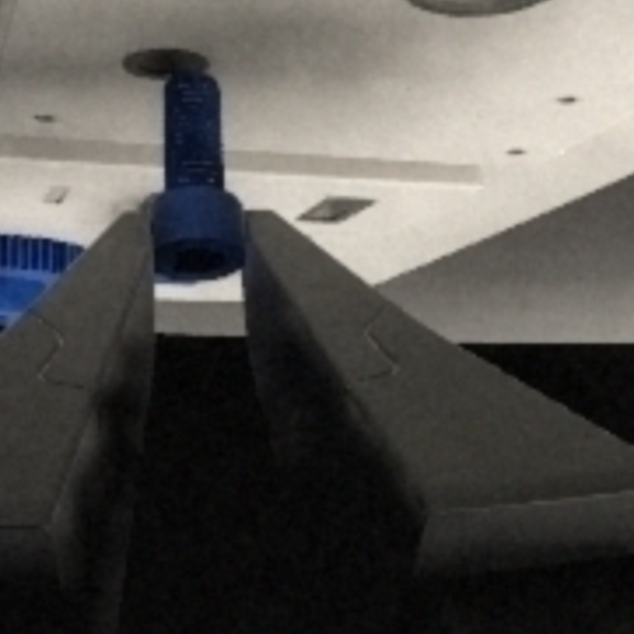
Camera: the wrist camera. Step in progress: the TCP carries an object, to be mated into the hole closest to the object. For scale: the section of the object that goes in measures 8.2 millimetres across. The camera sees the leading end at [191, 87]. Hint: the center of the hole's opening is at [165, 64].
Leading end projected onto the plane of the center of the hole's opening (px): [191, 64]
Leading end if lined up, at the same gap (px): [165, 87]
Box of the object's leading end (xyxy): [163, 70, 219, 104]
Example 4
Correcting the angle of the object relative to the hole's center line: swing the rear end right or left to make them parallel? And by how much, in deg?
Left, 1°
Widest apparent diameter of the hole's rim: 60 px
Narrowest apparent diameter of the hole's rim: 22 px
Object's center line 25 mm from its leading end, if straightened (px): [194, 258]
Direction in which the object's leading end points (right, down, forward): [-0.06, -0.82, 0.57]
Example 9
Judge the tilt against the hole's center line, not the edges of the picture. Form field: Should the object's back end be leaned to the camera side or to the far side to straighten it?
The back end should be leaned 17° to the far side.
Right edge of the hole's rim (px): [196, 64]
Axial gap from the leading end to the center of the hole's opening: 4 mm
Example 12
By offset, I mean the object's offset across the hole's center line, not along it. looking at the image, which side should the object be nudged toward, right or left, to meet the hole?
left
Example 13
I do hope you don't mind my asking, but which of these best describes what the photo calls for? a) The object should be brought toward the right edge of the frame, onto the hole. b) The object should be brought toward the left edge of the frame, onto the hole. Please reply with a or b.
b
